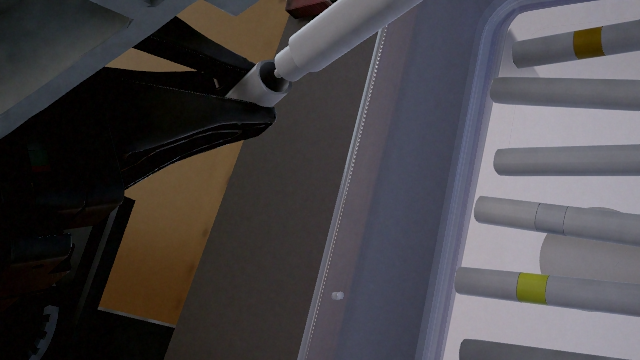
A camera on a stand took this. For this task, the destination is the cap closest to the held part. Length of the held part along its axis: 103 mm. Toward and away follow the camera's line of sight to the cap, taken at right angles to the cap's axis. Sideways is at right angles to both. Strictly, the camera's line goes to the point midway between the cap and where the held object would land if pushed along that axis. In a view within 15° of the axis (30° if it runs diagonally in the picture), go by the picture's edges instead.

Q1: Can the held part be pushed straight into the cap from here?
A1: No. Swing the held part's rear end 5.1 degrees up in the image and 3.1 degrees closer to the camera, pivoting on its leading end. Then slide it straight in.
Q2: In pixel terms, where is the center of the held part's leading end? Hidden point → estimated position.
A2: (276, 75)
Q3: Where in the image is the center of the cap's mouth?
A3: (274, 76)
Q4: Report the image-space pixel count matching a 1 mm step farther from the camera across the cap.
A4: 2.3
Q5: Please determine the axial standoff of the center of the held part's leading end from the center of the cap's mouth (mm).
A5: 1
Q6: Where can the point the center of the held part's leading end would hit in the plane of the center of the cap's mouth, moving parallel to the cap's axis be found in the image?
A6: (274, 76)
